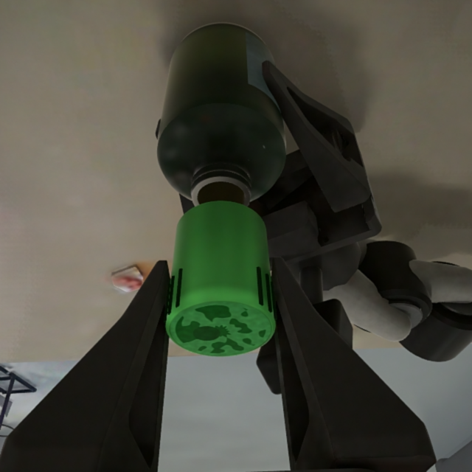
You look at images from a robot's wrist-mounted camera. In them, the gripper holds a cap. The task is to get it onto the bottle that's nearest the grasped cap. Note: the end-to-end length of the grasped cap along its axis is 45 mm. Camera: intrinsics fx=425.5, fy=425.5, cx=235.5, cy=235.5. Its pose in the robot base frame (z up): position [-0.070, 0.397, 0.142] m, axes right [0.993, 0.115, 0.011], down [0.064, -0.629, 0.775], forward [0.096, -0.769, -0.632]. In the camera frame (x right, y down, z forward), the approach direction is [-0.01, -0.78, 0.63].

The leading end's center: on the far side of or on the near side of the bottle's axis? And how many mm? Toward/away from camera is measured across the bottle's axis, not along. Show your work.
Leading end at (221, 234), bottle at (221, 199)
Gap along the axis ≈ 17.4 mm
Pushed straight on, it lands at (221, 203)
Its miss has a component of 3.2 px to the far side
Scale that way ≈ 1.61 px/mm
Offset = 3.2 / 1.61 = 2.0 mm
So: 2.0 mm to the far side
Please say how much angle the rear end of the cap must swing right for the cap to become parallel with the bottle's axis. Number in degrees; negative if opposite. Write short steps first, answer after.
Leading end at (221, 234)
30 mm back along its center line: (220, 294)
If it were straight, that would be at (220, 298)
The difference has a component of 0.6 px right
At about 2.78 px/mm, that's 0.6 / 2.78 = 0.2 mm
Its rear end leans asin(0.2 / 30) = 0° that way
So: 0
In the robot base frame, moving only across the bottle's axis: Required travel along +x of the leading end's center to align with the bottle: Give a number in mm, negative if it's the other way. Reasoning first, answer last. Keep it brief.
Move right ≈ -0.3 mm, along [1.00, 0.08, 0.00]
Move to the far side ≈ -2.0 mm, along [0.08, -1.00, 0.00]
x: -0.3 × 1.0 + -2.0 × 0.08 = -0.5 mm
So: -0.5
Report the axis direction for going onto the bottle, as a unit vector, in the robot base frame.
[0.00, 0.00, -1.00]
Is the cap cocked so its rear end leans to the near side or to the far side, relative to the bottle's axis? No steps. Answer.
near side
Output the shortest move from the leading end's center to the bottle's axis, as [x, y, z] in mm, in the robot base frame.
[-0.4, 2.0, 0.0]
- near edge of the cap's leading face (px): (221, 200)
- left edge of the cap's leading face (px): (176, 233)
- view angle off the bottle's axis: 46°
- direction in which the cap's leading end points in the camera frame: [-0.02, -0.72, 0.70]
